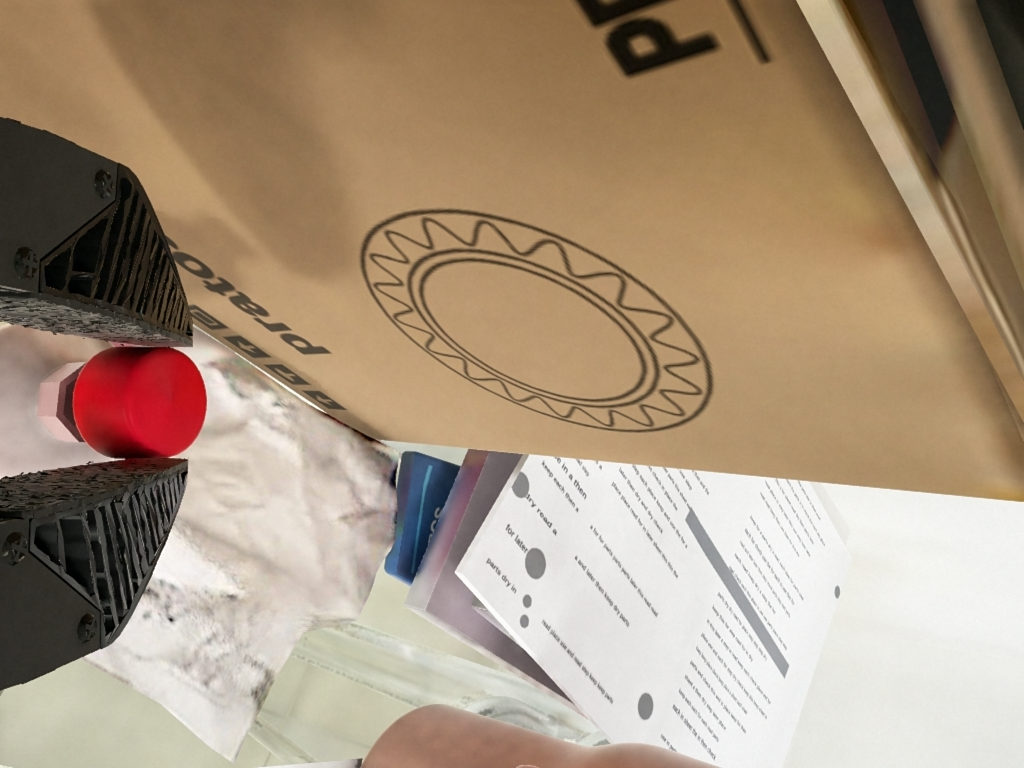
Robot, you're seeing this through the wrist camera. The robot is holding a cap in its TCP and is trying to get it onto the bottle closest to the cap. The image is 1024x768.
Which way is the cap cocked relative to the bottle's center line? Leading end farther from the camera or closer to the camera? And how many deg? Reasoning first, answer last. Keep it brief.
Leading end at [115, 402]
10 mm back along its center line: [151, 402]
If it were straight, that would be at [135, 402]
The difference has a component of 17.7 px farther from the camera
At about 4.77 px/mm, that's 17.7 / 4.77 = 3.7 mm
Its back end leans asin(3.7 / 10) = 22° that way, so its leading end points closer to the camera
So: 22 degrees closer
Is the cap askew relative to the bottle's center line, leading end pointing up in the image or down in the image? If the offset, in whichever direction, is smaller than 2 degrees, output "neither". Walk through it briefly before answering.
Leading end at [115, 402]
10 mm back along its center line: [151, 402]
If it were straight, that would be at [135, 402]
The difference has a component of 0.8 px up in the image
At about 4.79 px/mm, that's 0.8 / 4.79 = 0.2 mm
Its back end leans asin(0.2 / 10) = 1° that way, so its leading end points down in the image
So: neither
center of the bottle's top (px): [100, 402]
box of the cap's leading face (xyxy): [68, 347, 157, 458]
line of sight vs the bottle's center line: 21 degrees
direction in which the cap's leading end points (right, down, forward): [-0.93, 0.01, 0.37]
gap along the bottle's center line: 7.3 mm
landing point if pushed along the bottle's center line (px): [102, 402]
